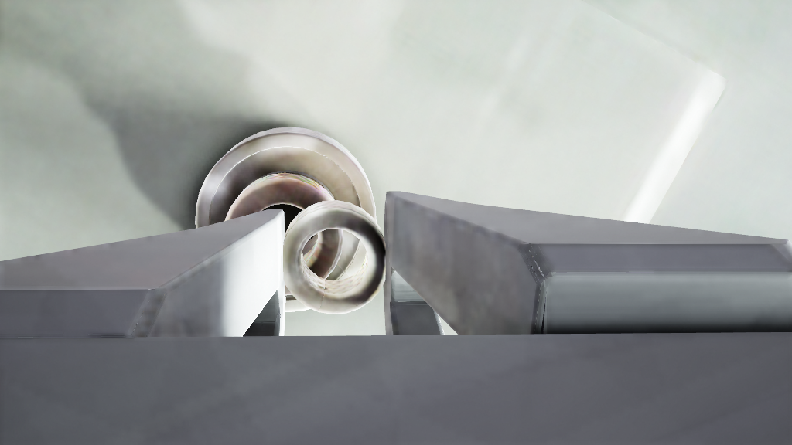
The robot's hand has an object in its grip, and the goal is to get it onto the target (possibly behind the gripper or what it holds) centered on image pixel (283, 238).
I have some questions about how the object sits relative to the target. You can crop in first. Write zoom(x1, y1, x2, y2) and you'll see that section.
zoom(110, 45, 510, 445)
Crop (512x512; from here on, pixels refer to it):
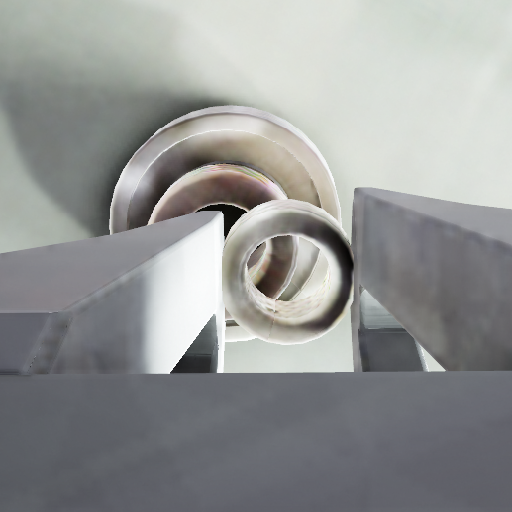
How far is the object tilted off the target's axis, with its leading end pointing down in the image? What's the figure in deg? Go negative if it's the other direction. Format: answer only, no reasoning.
0
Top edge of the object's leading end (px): (286, 197)
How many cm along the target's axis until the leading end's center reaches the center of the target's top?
Hard to tell from nearly end-on: roughly 0.00 to 1.30 cm. A side view would settle it.
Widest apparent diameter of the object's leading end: 132 px
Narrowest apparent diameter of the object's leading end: 127 px
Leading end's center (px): (287, 262)
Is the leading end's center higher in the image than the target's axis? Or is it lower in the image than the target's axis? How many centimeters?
Lower, 0.15 cm
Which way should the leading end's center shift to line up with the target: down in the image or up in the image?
Up
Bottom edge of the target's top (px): (223, 322)
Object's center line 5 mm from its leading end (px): (287, 271)
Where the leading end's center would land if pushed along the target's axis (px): (287, 258)
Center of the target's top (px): (221, 248)
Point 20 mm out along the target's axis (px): (209, 288)
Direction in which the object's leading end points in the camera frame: [-0.08, -0.19, 0.98]
